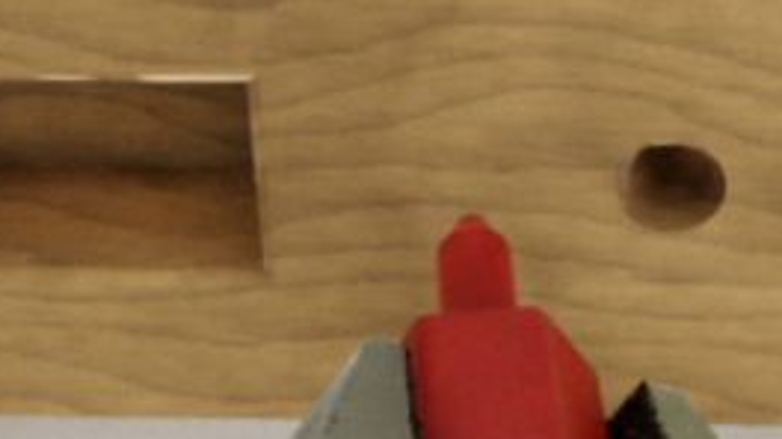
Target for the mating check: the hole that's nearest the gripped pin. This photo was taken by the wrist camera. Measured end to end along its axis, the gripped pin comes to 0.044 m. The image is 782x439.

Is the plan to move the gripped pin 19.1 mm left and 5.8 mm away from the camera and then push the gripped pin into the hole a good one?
No. That move goes the wrong way. Tilt the gripped pin's rear end 5° left, pivoting on its leading end. Shift the gripped pin 19.1 mm right and 5.8 mm away from the camera. Then guide it straight in.
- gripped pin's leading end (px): (471, 226)
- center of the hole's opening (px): (670, 187)
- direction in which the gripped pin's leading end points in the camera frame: [-0.04, -0.47, 0.88]
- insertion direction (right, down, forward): [0.05, -0.48, 0.87]
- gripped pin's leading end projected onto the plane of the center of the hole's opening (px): (477, 139)
